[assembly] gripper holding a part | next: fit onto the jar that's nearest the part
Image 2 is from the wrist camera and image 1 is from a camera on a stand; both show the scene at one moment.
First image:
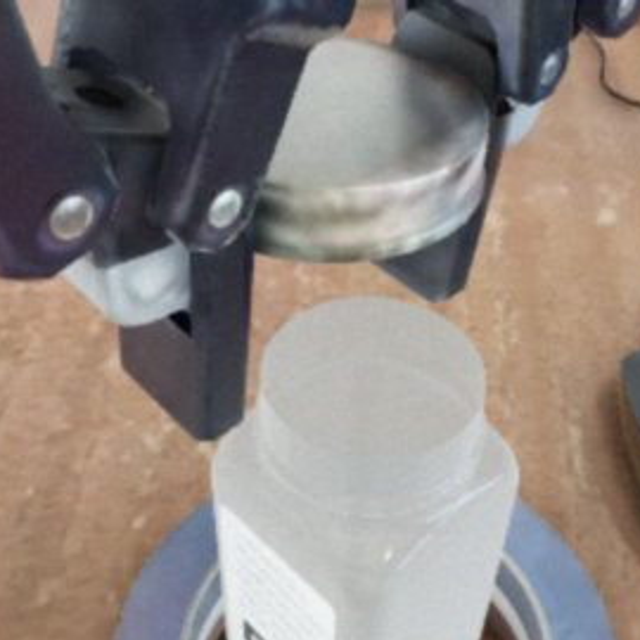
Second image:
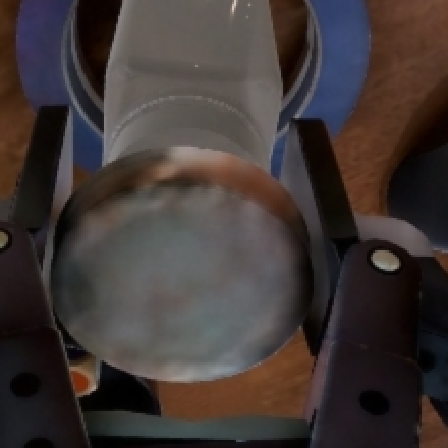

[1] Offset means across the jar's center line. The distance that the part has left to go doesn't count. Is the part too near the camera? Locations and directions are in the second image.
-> Yes
